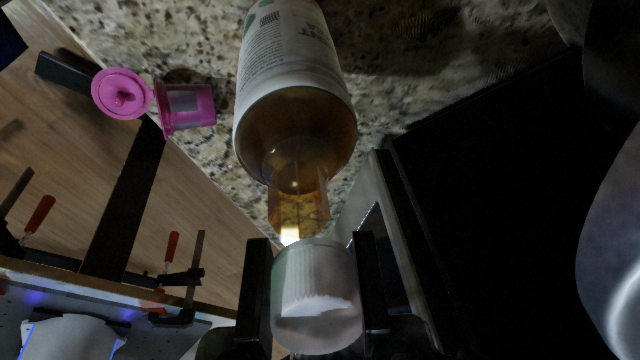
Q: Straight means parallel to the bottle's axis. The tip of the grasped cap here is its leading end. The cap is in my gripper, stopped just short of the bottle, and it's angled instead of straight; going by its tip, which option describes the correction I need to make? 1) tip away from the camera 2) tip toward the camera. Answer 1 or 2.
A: 2

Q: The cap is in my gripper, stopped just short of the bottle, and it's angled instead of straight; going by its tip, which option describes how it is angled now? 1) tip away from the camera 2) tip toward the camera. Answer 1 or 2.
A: 1

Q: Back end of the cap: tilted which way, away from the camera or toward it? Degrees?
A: Toward the camera, 8°

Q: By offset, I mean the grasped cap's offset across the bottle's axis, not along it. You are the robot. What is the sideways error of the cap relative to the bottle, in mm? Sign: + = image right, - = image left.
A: +3.3 mm

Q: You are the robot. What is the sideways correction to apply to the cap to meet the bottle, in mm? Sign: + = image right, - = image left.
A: -3.3 mm

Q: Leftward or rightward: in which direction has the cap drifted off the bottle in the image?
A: Rightward
